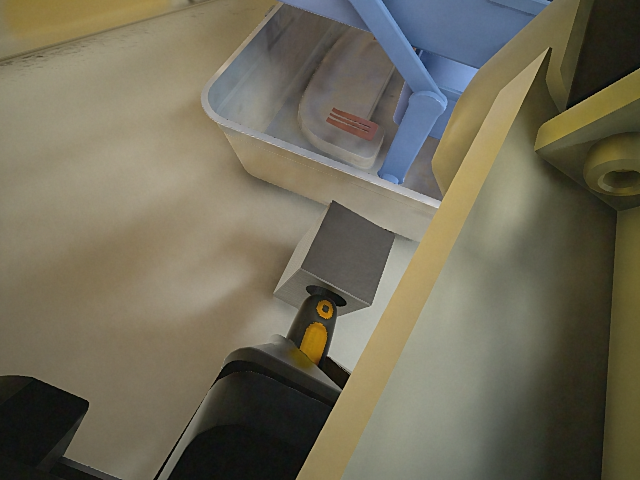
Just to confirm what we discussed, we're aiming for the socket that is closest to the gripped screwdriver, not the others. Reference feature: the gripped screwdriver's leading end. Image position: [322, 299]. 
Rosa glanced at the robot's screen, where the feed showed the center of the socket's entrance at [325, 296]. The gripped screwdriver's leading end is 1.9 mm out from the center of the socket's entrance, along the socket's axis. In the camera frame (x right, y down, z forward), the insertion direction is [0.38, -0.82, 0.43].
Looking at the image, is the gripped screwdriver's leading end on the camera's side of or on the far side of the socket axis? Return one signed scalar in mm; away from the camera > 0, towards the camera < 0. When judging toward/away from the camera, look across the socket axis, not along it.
0
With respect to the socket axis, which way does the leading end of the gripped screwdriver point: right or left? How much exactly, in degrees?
3° left
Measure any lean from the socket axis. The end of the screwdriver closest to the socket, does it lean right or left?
It leans left.
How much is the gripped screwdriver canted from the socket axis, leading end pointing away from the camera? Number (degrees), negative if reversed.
12
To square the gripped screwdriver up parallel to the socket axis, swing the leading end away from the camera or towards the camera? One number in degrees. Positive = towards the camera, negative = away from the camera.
12
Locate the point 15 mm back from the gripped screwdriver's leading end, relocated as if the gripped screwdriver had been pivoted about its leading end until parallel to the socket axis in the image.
[308, 333]
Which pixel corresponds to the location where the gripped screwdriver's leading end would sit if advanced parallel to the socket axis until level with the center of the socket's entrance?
[324, 295]
